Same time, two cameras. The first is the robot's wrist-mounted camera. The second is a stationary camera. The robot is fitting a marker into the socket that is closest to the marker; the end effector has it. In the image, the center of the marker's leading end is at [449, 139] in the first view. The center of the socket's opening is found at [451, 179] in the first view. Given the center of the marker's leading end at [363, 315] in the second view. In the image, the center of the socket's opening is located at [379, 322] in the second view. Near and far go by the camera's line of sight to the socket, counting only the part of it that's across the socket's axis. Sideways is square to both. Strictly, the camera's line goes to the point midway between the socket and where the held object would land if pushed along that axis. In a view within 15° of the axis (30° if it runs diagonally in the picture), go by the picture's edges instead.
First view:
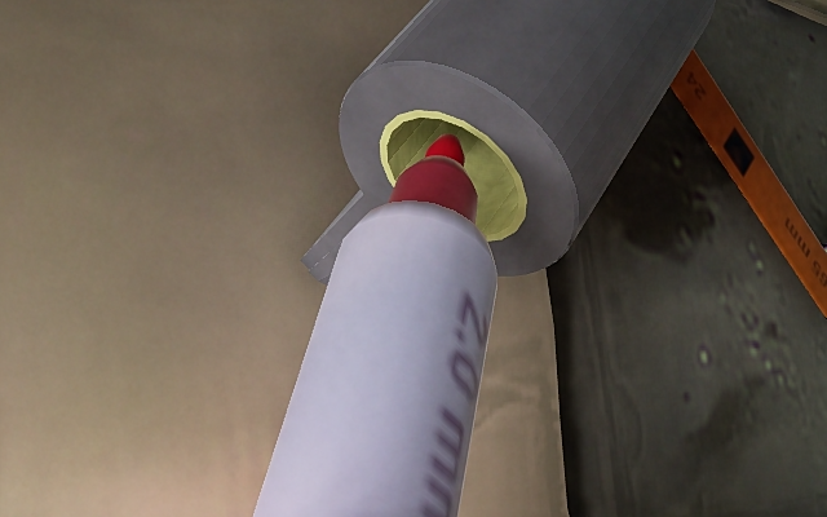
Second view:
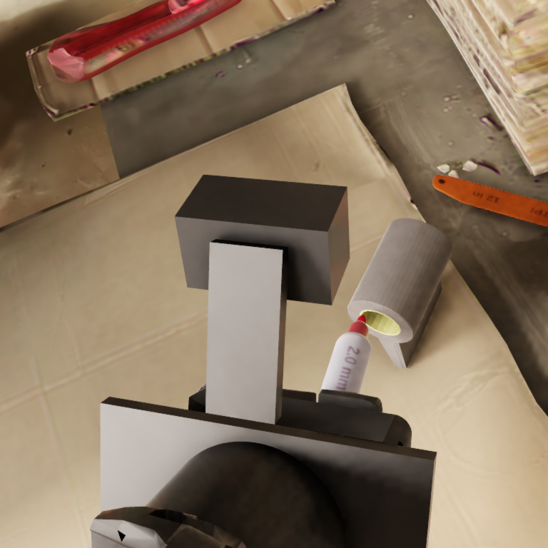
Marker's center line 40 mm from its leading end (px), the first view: [373, 448]
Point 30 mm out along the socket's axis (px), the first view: [314, 357]
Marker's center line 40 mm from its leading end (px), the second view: [343, 382]
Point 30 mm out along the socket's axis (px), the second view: [353, 377]
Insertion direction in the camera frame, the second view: [0.45, -0.79, 0.42]
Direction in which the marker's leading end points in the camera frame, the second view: [0.28, -0.67, 0.69]
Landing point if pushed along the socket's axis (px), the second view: [366, 310]
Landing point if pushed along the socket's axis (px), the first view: [463, 122]
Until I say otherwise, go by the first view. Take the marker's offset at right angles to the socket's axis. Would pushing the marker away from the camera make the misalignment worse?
No
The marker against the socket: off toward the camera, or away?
toward the camera
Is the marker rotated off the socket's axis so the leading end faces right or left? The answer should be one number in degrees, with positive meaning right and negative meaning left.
-17
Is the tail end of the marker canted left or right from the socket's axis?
Right
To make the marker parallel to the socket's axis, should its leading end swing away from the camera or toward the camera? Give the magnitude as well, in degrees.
Toward, 11 deg
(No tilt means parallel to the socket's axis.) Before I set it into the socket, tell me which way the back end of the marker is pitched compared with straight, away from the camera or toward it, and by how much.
Toward the camera by 11°
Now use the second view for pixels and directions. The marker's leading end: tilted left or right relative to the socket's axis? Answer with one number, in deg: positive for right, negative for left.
-7
